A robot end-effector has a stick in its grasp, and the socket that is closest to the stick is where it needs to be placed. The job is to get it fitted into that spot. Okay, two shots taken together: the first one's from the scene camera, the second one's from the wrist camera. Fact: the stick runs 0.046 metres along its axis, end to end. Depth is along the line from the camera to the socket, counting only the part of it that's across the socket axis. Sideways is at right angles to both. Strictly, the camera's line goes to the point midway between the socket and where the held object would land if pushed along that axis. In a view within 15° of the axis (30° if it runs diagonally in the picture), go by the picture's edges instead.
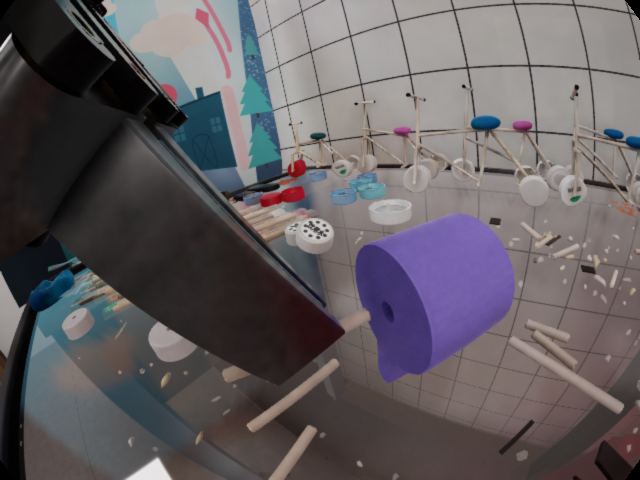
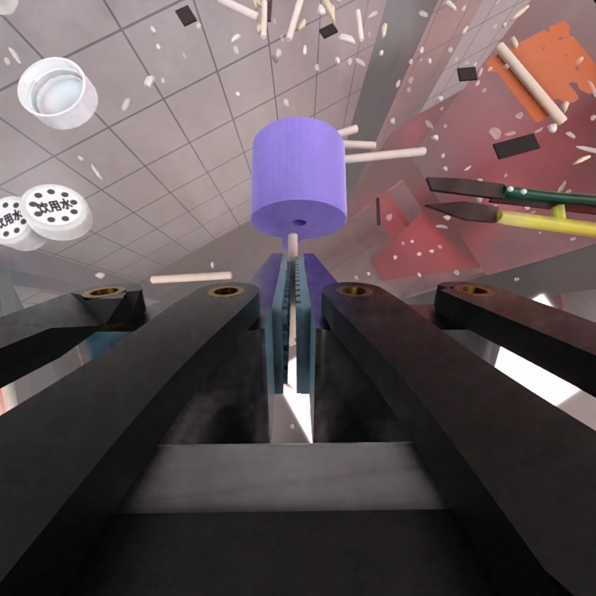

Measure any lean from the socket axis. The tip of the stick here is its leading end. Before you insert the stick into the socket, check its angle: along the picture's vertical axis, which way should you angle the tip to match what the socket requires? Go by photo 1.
Down
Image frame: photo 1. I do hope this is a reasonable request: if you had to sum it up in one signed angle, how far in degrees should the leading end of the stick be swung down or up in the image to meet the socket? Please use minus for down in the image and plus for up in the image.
-4°
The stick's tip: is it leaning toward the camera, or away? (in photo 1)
toward
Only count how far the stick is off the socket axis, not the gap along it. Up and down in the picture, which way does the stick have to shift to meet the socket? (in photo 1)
Down
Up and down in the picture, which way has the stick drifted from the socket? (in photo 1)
Up
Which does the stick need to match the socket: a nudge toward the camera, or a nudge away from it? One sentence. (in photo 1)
It needs a nudge toward the camera.
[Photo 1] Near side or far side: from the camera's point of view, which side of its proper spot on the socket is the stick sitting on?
Far side
